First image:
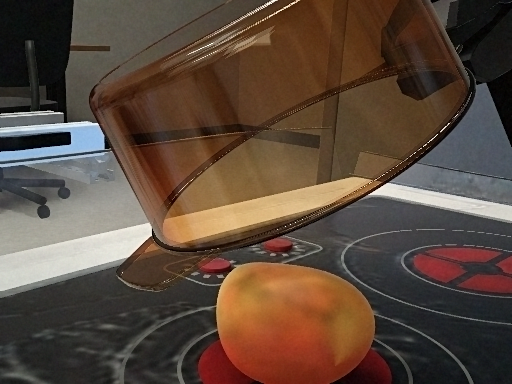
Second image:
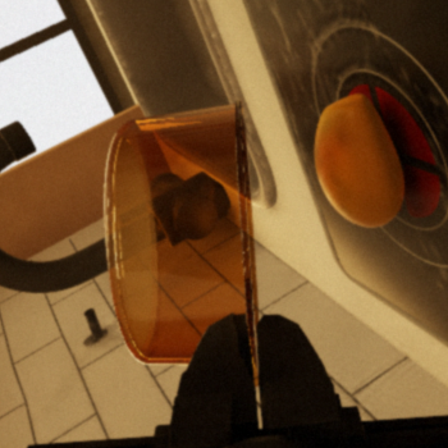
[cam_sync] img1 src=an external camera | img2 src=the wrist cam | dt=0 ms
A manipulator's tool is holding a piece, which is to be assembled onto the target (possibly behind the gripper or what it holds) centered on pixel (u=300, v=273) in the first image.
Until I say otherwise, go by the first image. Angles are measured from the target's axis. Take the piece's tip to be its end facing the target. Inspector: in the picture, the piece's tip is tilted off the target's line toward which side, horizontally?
Right
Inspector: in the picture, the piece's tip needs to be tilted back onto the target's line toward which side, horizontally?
Left
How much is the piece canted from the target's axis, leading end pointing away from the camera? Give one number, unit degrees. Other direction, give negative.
11
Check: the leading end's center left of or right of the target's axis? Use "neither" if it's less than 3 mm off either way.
neither
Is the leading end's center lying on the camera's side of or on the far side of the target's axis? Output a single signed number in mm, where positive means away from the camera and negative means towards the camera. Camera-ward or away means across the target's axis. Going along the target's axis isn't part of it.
0.4
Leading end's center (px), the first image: (305, 152)
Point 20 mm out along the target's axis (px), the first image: (304, 197)
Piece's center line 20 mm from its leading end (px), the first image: (268, 80)
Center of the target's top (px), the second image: (330, 189)
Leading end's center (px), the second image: (251, 235)
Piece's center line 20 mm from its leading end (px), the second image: (189, 239)
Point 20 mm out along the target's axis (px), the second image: (280, 218)
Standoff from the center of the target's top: 31.3 mm
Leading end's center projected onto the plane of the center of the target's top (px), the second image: (330, 188)
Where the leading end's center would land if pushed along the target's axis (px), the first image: (299, 272)
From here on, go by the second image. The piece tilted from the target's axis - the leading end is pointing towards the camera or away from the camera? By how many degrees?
15° towards
